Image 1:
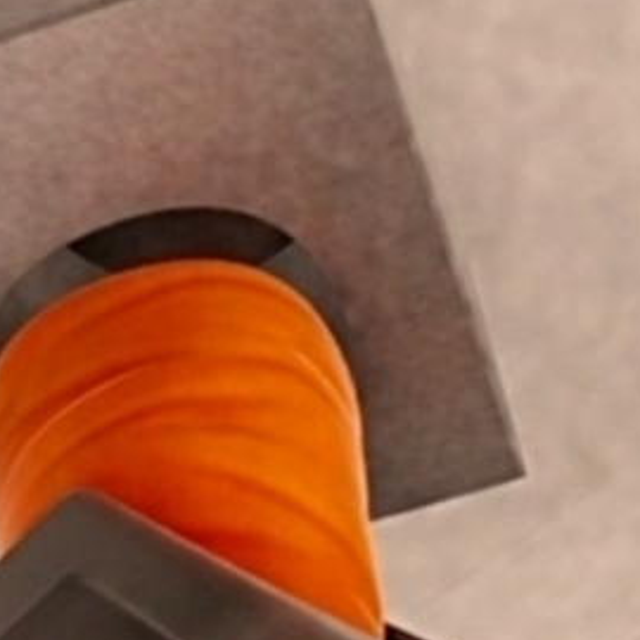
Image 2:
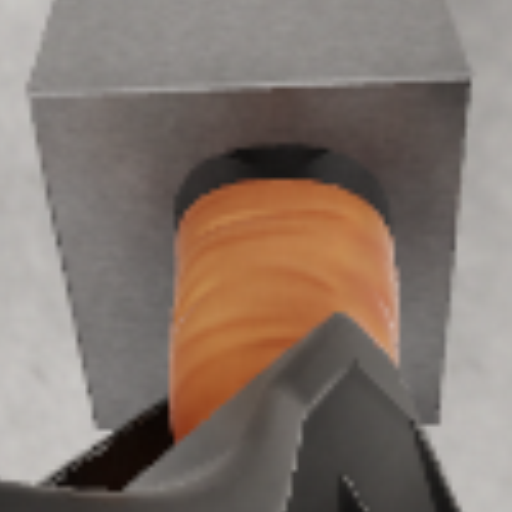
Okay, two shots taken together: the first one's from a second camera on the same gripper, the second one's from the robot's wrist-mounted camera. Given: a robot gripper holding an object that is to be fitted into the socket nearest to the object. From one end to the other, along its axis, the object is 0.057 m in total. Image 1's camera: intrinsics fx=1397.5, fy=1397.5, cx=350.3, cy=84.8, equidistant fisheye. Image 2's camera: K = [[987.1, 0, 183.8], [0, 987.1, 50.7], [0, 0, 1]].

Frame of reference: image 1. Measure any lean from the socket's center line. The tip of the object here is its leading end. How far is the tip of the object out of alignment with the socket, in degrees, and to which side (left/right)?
3 degrees, left
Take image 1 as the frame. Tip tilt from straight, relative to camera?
3° away from the camera.
